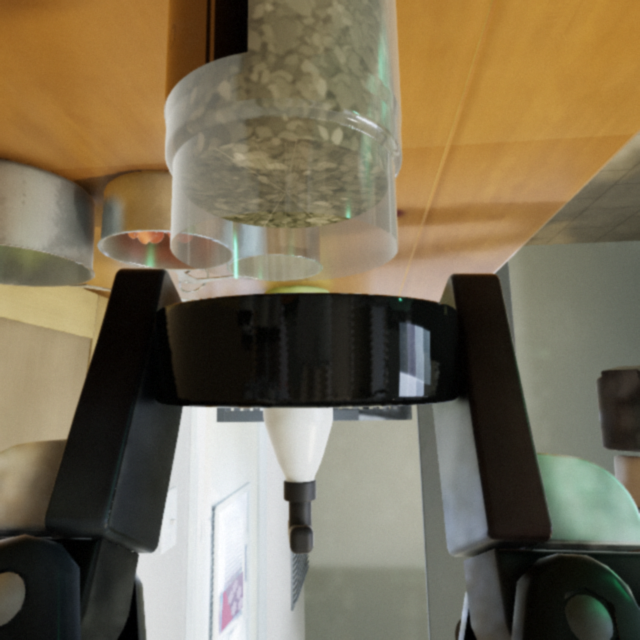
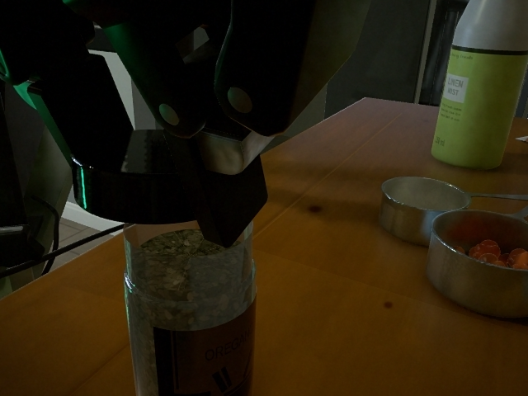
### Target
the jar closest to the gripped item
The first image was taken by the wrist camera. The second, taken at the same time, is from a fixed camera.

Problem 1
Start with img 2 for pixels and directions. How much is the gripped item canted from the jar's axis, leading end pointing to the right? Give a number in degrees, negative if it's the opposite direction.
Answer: -2

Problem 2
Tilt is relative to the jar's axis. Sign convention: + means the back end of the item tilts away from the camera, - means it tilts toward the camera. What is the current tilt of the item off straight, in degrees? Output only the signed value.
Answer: +2

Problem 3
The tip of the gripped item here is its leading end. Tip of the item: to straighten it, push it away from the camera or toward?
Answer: Away

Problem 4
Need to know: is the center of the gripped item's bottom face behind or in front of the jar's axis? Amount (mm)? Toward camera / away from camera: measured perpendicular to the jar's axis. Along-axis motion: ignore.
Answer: 2.9 mm in front

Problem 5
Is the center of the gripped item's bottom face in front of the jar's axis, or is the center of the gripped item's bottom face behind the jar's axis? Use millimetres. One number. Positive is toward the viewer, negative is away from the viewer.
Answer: 2.9

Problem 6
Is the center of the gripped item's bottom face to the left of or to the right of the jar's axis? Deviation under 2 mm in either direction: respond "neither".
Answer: left

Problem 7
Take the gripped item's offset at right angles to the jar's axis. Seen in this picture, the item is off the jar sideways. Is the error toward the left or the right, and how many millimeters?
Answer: Toward the left, 8.4 mm
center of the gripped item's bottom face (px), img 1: [307, 316]
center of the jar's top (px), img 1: [285, 192]
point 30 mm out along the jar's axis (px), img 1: [286, 357]
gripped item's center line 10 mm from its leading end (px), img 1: [308, 381]
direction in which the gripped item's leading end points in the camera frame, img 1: [-0.01, -0.99, 0.12]
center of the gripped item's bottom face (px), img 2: [159, 191]
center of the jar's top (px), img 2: [190, 256]
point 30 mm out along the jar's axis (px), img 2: [187, 168]
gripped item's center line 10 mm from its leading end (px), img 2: [158, 157]
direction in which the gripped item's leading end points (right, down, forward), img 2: [-0.07, 0.92, 0.38]
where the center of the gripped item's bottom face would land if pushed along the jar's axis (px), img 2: [163, 263]
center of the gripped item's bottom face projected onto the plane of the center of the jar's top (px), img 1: [305, 171]

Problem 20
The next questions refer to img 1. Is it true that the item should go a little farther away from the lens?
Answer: Yes

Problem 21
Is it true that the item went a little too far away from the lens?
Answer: No
